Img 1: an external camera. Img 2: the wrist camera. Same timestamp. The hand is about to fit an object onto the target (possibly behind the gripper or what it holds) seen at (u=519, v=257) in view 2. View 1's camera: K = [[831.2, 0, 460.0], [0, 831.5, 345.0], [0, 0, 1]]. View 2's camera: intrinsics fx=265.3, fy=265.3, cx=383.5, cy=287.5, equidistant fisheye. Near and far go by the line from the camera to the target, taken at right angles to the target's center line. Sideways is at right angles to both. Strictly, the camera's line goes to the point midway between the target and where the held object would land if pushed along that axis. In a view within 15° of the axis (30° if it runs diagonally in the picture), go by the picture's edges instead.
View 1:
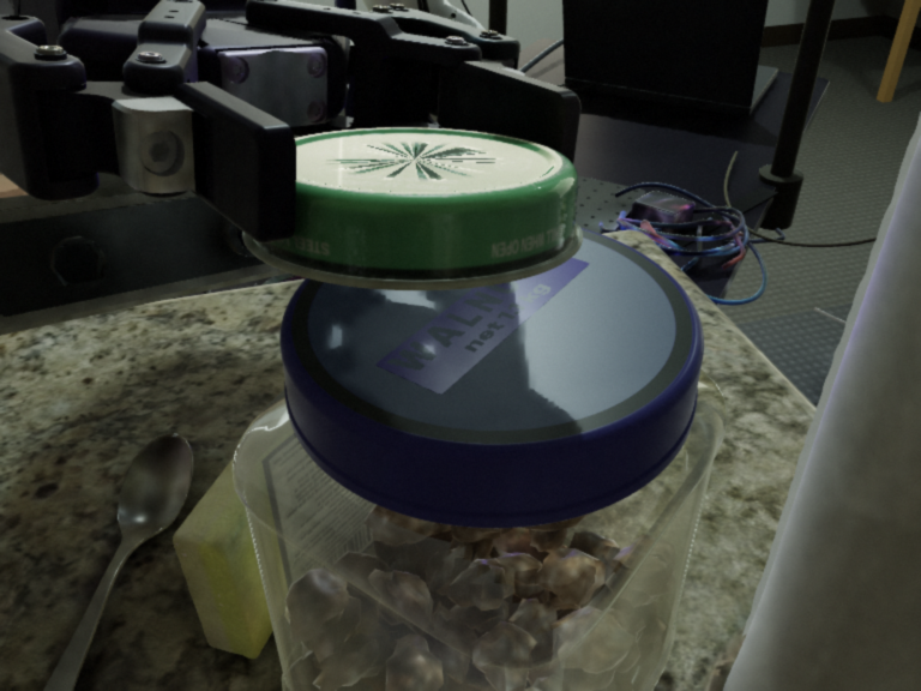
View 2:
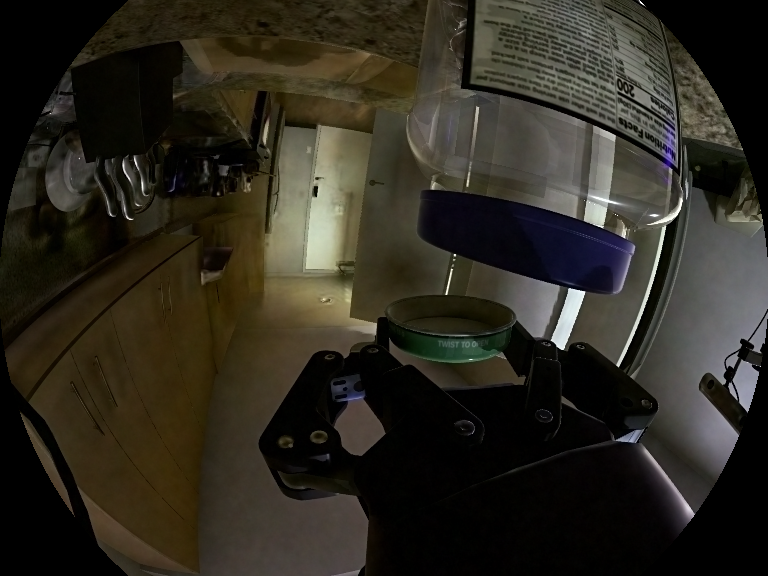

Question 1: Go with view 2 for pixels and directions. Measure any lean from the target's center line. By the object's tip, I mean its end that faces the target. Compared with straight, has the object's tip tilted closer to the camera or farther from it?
Farther from the camera.

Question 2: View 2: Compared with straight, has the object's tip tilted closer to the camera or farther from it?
Farther from the camera.

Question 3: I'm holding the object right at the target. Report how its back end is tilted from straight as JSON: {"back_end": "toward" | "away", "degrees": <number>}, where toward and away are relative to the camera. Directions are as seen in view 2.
{"back_end": "toward", "degrees": 3}

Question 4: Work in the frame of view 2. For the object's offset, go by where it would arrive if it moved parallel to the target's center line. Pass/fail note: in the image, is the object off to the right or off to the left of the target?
Off to the left

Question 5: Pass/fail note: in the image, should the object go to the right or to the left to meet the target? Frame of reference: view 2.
To the right

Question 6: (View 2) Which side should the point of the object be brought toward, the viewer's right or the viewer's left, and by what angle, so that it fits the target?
The viewer's right, 11°

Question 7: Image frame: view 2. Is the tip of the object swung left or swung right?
It's swung left.
